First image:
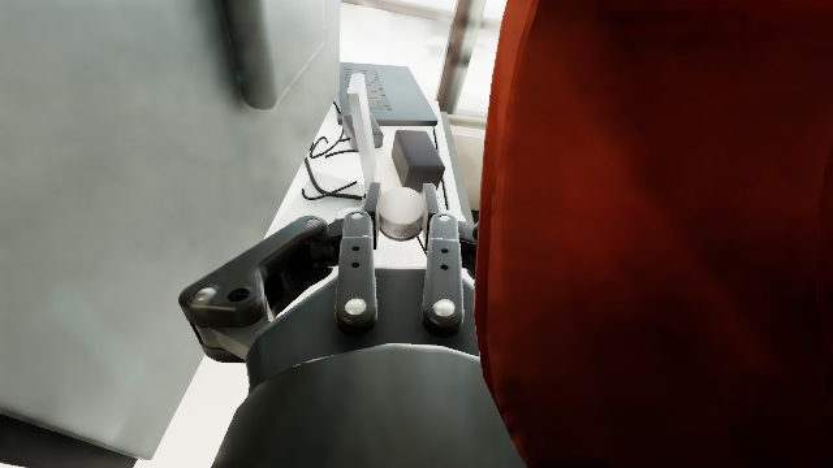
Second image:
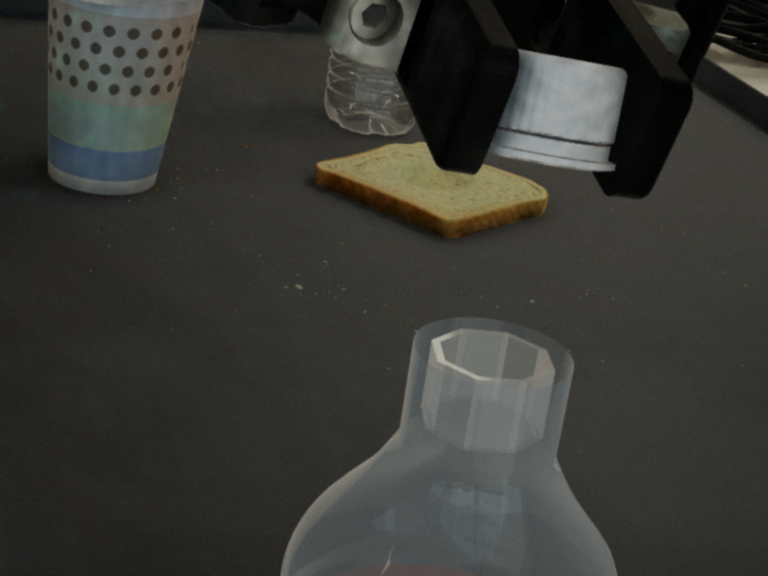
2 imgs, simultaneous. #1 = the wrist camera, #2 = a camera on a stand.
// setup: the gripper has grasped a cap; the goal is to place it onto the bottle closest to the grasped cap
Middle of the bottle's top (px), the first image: (393, 260)
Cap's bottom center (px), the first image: (400, 221)
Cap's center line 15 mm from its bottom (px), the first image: (401, 206)
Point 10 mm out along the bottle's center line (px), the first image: (395, 250)
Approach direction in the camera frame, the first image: [-0.17, 0.68, 0.71]
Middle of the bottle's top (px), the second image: (493, 355)
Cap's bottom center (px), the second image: (529, 157)
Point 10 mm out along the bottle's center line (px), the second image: (502, 301)
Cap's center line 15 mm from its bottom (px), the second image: (547, 64)
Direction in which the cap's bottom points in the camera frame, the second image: [-0.18, 0.97, 0.16]
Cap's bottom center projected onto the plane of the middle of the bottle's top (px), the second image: (493, 355)
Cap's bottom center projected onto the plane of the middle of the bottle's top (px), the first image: (393, 259)

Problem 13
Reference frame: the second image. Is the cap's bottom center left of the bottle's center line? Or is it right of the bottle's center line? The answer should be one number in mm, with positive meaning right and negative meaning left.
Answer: 0.2

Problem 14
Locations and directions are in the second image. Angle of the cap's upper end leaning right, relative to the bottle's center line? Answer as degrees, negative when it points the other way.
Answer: 1

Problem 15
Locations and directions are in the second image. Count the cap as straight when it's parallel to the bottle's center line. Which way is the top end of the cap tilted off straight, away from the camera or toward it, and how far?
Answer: Away from the camera, 14 degrees

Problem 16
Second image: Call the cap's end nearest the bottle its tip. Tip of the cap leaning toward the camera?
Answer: Yes

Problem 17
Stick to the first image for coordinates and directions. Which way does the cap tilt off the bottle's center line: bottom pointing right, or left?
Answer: Right
